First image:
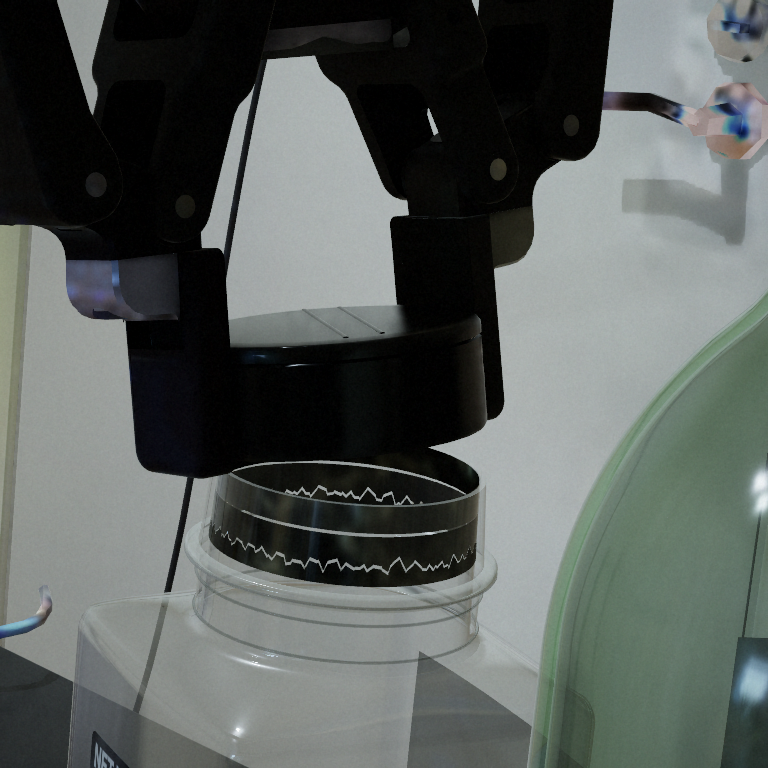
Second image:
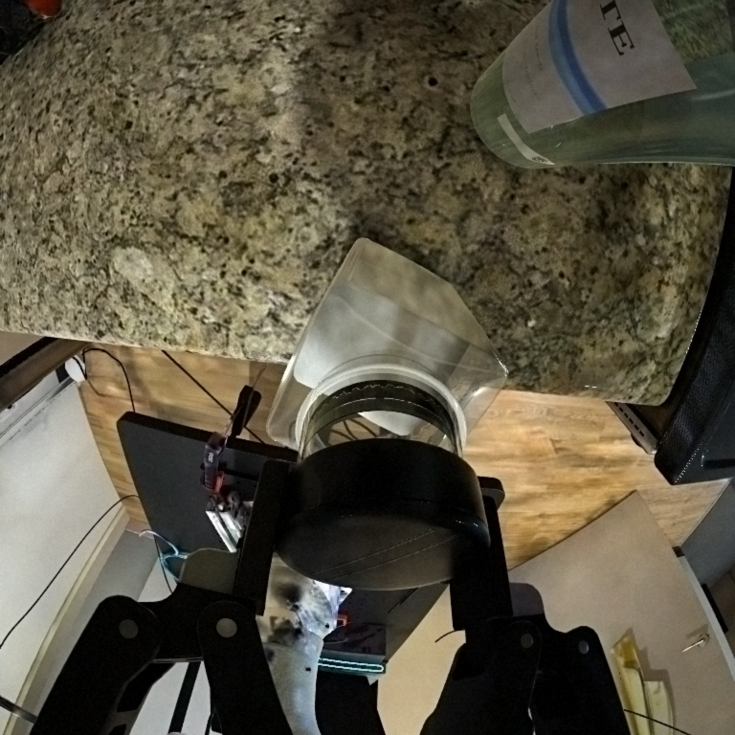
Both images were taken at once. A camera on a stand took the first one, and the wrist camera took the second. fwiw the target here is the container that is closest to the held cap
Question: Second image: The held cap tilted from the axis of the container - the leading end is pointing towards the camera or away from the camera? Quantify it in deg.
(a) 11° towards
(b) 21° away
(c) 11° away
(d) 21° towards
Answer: a
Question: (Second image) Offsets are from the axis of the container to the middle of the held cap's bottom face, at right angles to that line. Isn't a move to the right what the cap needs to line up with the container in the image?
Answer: No
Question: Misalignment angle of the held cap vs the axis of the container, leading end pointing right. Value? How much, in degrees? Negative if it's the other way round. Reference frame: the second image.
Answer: -1
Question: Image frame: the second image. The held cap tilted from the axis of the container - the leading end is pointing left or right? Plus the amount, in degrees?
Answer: Left, 1°
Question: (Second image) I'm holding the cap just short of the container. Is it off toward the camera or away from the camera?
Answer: It's off away from the camera.
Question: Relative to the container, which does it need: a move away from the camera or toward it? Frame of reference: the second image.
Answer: toward
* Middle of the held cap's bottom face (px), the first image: [332, 433]
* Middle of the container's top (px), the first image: [350, 466]
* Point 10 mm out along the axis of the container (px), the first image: [355, 411]
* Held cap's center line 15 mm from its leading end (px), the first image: [326, 349]
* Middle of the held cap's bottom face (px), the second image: [382, 499]
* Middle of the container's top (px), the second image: [380, 476]
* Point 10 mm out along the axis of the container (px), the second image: [379, 502]
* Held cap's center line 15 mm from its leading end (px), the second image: [382, 547]
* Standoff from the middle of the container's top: 5.3 mm
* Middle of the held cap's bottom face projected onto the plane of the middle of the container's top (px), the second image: [382, 485]
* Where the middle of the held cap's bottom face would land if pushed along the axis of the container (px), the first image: [329, 462]
